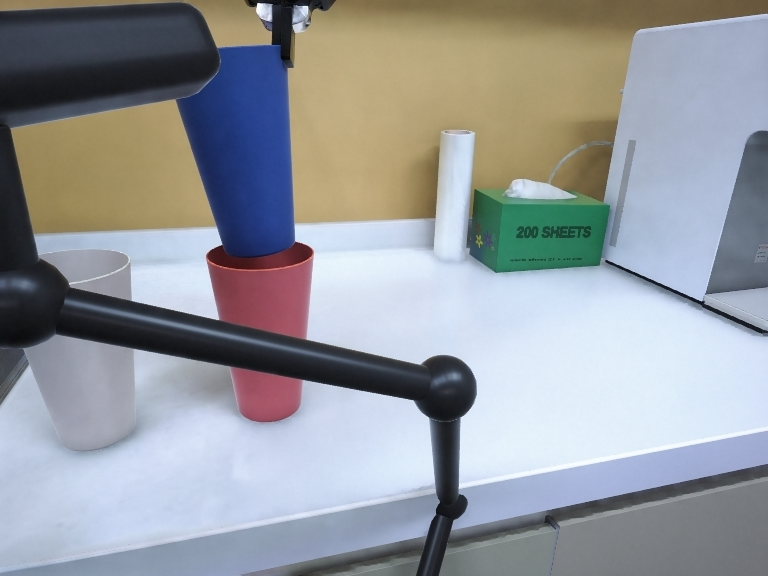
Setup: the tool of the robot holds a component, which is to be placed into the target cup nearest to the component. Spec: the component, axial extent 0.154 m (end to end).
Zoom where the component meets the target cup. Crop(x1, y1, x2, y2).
crop(90, 0, 440, 350)
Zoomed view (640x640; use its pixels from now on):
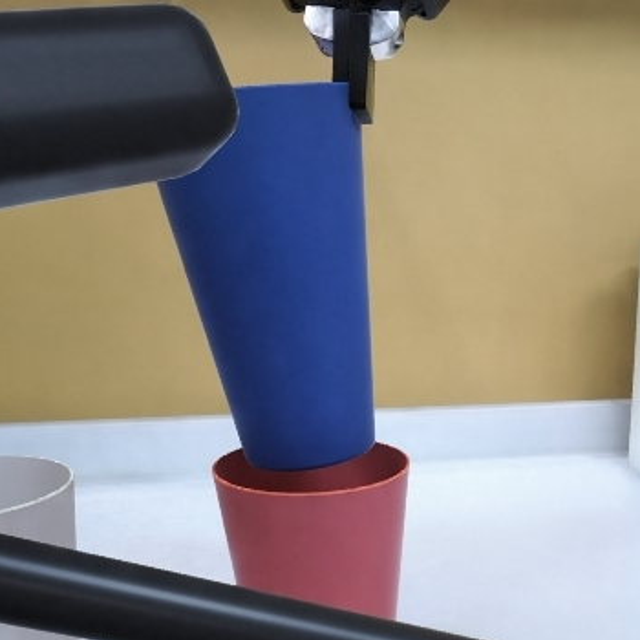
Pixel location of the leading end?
(312, 451)
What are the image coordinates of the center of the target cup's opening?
(312, 463)
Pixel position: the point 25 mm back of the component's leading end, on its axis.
(302, 400)
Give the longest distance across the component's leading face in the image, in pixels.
128 px
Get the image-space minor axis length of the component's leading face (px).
36 px
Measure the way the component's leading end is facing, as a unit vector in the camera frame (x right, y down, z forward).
[0.08, 0.92, 0.39]
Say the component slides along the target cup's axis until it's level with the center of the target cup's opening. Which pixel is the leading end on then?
(312, 463)
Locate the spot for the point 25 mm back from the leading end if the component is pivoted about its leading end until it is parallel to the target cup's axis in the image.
(309, 399)
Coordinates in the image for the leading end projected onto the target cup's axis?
(312, 451)
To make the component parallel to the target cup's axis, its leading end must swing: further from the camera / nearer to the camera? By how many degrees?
0°
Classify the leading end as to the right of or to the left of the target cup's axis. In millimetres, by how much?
0.0 mm
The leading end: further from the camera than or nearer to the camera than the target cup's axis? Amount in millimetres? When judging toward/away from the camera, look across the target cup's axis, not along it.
Can't tell exactly from this view: somewhere between 5.0 mm nearer and 8.0 mm further. I'd look again from closer, or from another side.
